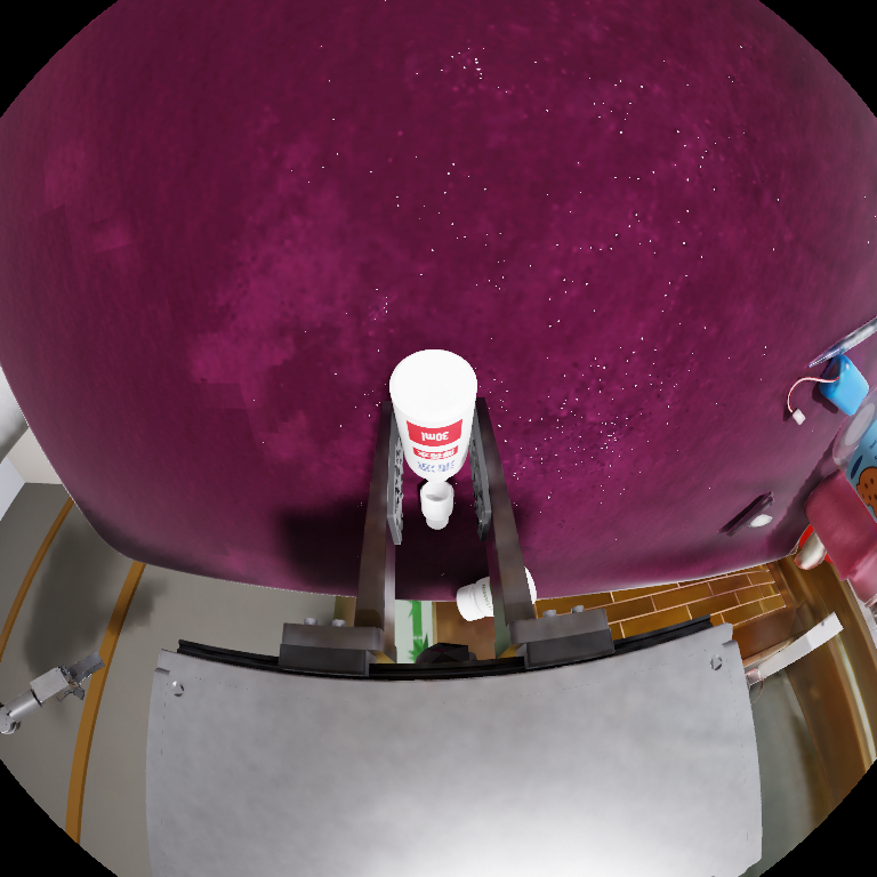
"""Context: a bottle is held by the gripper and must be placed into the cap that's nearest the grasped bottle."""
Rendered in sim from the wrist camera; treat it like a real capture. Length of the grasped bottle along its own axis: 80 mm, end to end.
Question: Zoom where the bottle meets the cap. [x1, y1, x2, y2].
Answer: [340, 360, 500, 520]
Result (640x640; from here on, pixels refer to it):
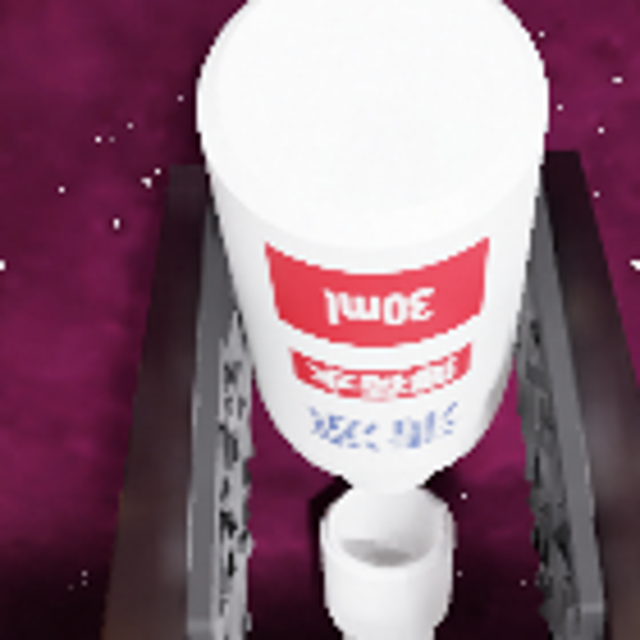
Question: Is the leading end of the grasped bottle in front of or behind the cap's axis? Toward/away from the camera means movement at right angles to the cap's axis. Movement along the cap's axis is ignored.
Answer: In front
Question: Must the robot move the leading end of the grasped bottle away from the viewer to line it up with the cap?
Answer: Yes
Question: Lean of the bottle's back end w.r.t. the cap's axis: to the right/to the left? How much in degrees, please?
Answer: Left, 1 degree
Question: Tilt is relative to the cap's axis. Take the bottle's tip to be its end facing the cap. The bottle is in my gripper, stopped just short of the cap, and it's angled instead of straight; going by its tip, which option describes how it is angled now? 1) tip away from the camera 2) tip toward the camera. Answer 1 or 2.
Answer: 1
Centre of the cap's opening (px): [387, 525]
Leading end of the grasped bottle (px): [386, 442]
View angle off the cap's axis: 41 degrees
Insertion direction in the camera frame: [0.00, 0.76, 0.65]
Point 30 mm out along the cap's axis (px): [386, 365]
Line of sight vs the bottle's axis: 21 degrees
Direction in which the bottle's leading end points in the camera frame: [0.01, 0.44, 0.90]
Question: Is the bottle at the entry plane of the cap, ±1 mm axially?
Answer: No
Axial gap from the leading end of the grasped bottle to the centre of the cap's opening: 0.0198 m
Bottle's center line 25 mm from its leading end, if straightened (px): [385, 291]
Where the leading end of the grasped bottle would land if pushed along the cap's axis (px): [386, 543]
